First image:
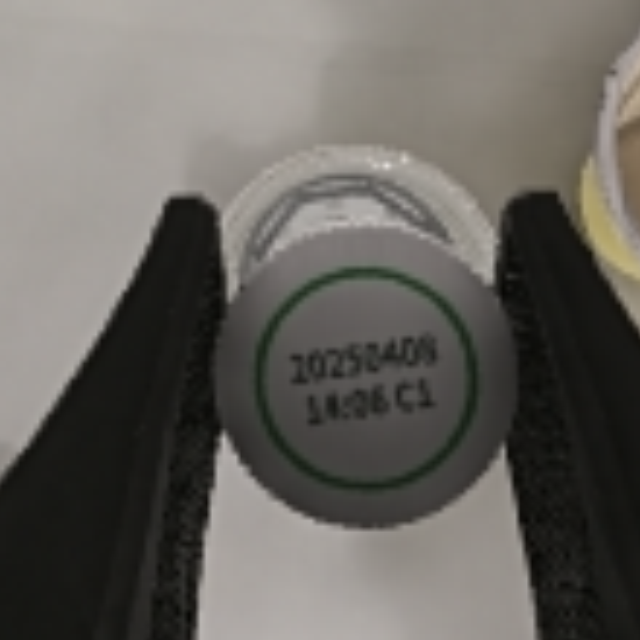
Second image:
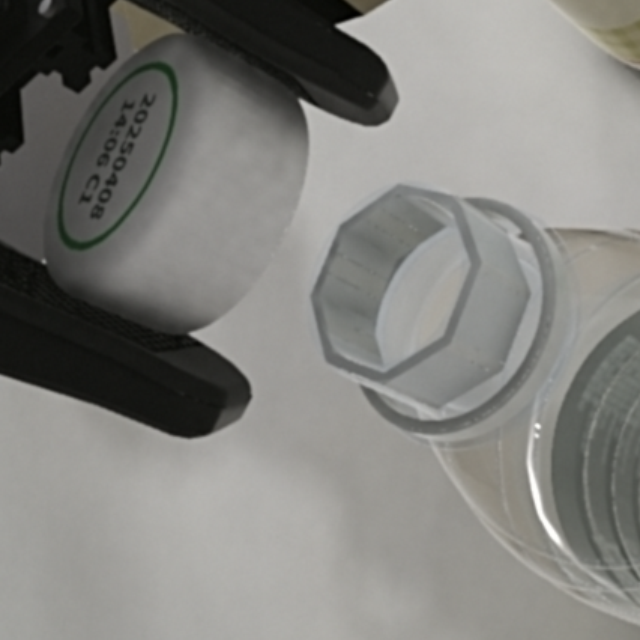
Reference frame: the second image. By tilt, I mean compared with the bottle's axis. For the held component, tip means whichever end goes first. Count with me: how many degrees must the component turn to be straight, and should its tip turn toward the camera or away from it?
9 degrees, away from the camera.
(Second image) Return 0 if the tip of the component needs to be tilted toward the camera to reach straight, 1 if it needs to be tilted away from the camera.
1
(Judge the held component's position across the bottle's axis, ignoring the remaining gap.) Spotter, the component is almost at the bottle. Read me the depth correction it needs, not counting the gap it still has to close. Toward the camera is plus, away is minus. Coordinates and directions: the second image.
+10 mm
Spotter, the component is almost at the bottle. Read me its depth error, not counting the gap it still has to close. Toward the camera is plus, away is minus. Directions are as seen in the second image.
-10 mm
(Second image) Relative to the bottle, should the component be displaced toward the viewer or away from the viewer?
Toward the viewer
